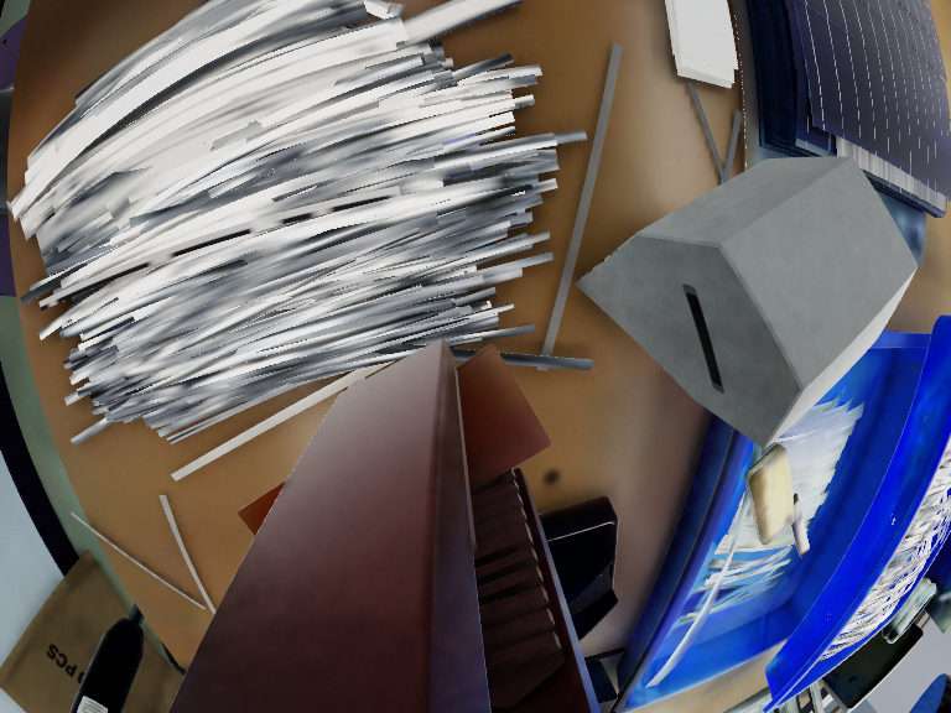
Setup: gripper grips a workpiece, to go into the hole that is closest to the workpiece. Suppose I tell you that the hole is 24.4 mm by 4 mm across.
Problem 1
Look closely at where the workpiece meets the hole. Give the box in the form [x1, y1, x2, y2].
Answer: [400, 80, 880, 560]
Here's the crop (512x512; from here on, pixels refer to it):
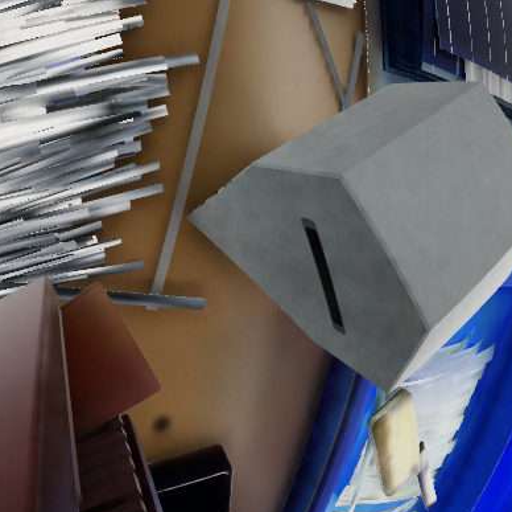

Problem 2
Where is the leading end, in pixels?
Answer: [132, 336]

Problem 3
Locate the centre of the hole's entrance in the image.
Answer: [325, 279]

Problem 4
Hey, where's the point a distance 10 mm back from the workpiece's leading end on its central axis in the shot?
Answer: [83, 365]

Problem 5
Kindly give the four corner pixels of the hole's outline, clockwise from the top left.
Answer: [304, 226], [316, 230], [343, 328], [332, 321]

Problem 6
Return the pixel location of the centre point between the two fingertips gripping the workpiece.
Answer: [40, 388]

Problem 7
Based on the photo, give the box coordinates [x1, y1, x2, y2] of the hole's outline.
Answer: [304, 226, 343, 328]

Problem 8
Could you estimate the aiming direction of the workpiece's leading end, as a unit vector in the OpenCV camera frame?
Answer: [0.85, -0.52, -0.01]

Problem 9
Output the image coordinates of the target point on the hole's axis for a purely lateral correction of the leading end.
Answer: [161, 388]

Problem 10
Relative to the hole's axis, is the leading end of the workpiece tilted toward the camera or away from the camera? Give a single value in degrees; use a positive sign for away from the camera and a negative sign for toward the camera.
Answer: 0

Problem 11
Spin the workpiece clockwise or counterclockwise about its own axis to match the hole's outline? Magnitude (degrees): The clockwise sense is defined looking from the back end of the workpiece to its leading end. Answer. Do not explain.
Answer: Clockwise, 10 deg

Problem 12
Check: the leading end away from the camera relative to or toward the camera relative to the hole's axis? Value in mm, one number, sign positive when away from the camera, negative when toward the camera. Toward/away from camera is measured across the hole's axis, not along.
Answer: -8.7

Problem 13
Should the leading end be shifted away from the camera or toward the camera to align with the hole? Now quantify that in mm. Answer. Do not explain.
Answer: Away, 8.7 mm
